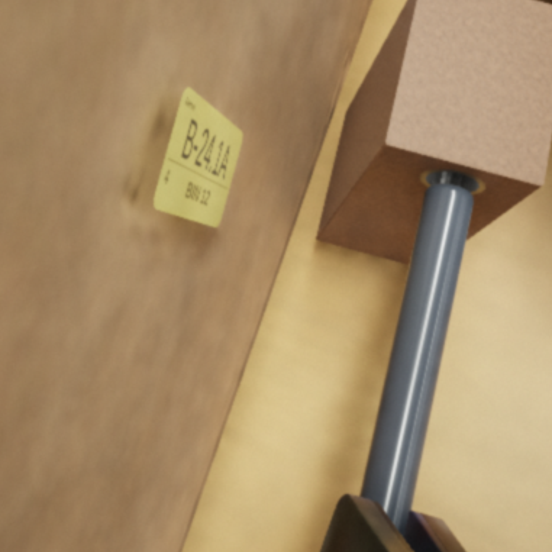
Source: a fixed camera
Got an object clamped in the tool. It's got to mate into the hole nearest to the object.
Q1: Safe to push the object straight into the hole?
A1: Yes. It's lined up and straight, so push it straight in.
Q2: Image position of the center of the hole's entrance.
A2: (452, 182)
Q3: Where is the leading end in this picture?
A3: (450, 190)
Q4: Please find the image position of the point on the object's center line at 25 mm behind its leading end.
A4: (428, 294)
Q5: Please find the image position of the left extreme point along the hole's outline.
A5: (425, 178)
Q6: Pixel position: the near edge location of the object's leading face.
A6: (452, 181)
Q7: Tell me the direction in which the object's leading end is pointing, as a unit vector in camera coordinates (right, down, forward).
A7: [0.26, -0.94, 0.23]
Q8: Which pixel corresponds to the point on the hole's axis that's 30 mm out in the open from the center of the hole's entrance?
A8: (427, 307)
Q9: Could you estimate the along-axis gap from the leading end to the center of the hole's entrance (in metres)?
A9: 0.0019
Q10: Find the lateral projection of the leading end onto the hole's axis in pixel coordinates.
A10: (450, 190)
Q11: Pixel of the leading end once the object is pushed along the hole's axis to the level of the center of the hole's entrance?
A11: (451, 182)
